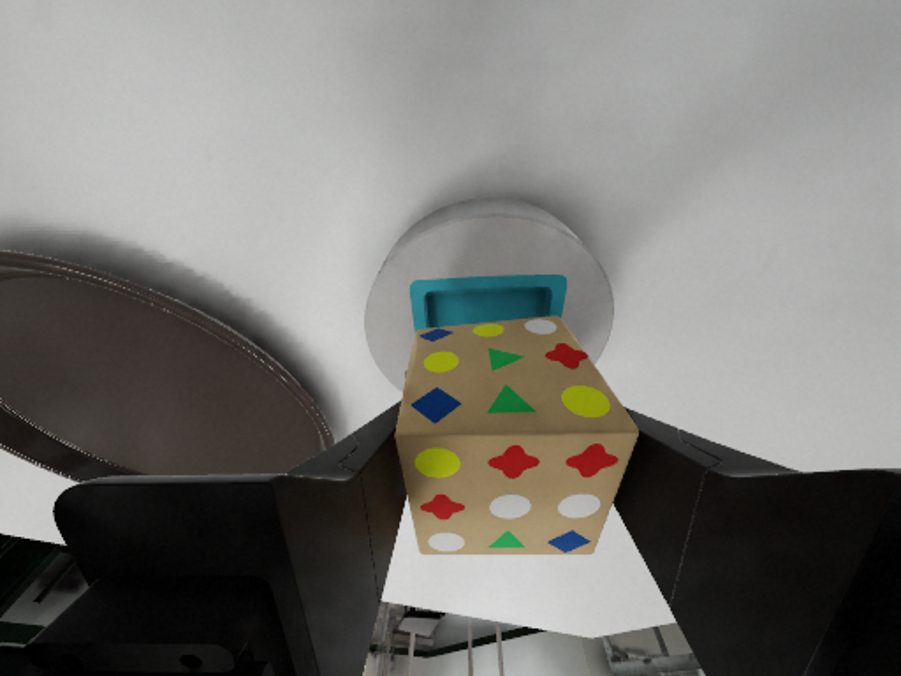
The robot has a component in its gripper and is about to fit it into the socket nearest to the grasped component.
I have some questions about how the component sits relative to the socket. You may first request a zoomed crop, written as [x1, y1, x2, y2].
[300, 210, 740, 650]
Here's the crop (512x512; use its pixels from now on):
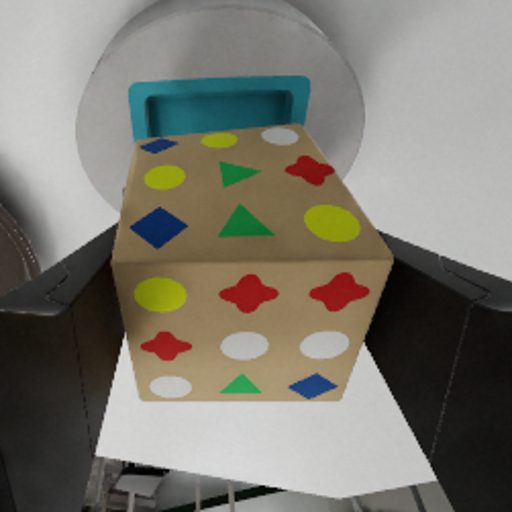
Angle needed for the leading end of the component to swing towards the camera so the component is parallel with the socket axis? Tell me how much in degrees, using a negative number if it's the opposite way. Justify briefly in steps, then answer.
Leading end at (221, 195)
50 mm back along its center line: (240, 319)
If it were straight, that would be at (237, 333)
The difference has a component of 11.6 px closer to the camera
At about 1.94 px/mm, that's 11.6 / 1.94 = 6.0 mm
Its tail end leans asin(6.0 / 50) = 7° that way, so its leading end points farther from the camera
=> +7
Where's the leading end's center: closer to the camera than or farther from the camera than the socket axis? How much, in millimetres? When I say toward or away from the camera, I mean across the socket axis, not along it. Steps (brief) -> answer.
Leading end at (221, 195), socket at (216, 153)
Gap along the axis ≈ 25.1 mm
Pushed straight in, it lands at (216, 154)
Its miss has a component of 1.5 px farther from the camera
Scale that way ≈ 1.82 px/mm
Offset = 1.5 / 1.82 = 0.8 mm
=> Farther, 0.8 mm
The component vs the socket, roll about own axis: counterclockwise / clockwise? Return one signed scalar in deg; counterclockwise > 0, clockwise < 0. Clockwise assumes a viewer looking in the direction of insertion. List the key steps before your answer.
Across its leading end, its midline runs from (148, 201) to (296, 189)
Matched to the socket, that would run from (147, 199) to (296, 192)
So it's rolled about 3° counterclockwise
=> +3
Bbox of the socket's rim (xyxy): [140, 87, 295, 203]
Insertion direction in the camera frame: [0.02, -0.60, 0.80]
